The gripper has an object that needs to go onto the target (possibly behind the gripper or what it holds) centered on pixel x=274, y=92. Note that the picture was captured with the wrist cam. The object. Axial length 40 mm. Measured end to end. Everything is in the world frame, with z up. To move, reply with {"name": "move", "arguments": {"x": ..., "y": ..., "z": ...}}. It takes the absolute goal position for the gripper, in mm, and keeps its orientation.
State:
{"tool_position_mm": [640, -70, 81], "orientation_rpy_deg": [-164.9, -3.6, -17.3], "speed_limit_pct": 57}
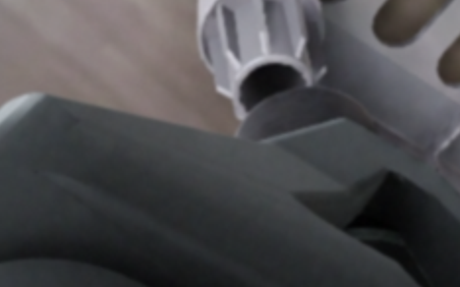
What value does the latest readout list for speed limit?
57%
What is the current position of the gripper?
[640, -70, 81]
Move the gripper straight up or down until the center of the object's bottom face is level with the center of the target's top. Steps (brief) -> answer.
Now at [640, -70, 81]
Move by [0, 0, -15]
x: 640 + 0 = 640
y: -70 + 0 = -70
z: 81 - 15 = 66
Answer: {"name": "move", "arguments": {"x": 640, "y": -70, "z": 66}}
